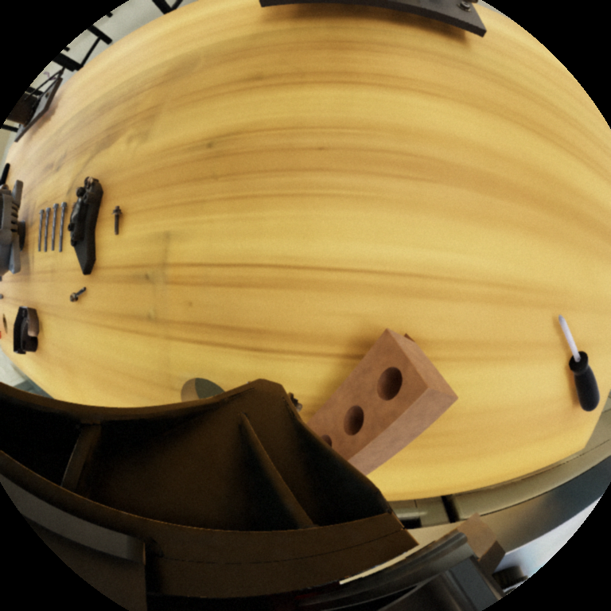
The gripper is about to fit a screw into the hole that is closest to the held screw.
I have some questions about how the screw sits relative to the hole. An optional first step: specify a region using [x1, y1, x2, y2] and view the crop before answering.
[270, 350, 380, 460]
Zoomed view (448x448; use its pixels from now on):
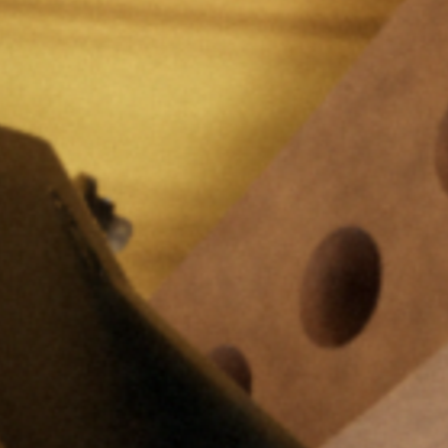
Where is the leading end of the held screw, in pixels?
(125, 237)
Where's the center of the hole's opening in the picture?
(338, 287)
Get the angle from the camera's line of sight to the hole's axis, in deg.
51.7
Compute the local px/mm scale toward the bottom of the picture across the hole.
8.0
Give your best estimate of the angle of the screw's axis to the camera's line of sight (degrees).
71.7
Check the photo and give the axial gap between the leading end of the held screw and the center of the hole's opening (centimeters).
2.73
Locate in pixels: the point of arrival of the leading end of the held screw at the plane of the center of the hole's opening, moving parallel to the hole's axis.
(312, 283)
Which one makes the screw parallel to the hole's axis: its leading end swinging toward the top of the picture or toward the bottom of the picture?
up
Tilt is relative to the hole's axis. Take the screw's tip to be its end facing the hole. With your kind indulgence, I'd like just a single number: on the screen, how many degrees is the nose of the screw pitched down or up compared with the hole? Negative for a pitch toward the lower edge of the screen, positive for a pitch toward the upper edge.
-6.8°
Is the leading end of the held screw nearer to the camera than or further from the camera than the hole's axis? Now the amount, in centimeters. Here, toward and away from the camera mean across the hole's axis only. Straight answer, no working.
0.54 cm further
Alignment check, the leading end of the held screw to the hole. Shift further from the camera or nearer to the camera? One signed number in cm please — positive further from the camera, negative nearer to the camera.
-0.54
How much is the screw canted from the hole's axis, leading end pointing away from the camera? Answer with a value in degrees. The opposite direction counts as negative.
-7.4
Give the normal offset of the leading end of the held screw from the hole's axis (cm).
0.55
